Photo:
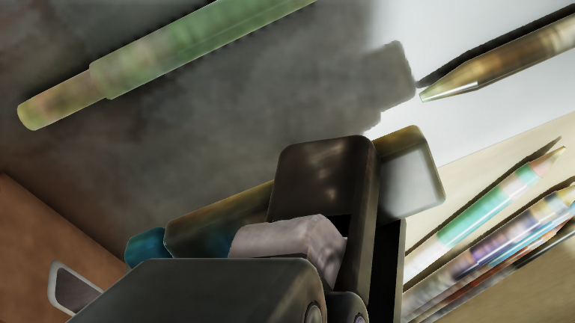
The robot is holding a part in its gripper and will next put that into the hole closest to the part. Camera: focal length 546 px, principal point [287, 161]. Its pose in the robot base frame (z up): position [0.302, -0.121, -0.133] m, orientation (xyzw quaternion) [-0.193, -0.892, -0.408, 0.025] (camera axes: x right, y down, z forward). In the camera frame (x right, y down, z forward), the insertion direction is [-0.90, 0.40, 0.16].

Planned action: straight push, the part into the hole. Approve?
No. Twist the part 15.7° anticlockwise, as seen from its back end. Then guide it straight in.

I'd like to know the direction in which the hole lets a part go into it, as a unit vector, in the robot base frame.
[1.00, 0.06, 0.00]

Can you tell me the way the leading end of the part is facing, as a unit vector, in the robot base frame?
[1.00, 0.05, -0.04]

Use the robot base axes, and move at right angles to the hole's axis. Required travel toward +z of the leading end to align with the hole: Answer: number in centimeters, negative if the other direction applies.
0.01

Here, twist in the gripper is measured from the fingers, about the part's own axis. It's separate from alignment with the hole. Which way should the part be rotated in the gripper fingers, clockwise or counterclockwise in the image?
Counterclockwise

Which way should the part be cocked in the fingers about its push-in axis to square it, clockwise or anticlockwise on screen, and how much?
anticlockwise, 10.5°
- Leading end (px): [143, 273]
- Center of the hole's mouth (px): [83, 299]
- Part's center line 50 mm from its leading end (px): [328, 202]
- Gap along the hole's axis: 1.78 cm
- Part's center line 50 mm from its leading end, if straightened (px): [325, 195]
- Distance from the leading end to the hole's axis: 0.03 cm
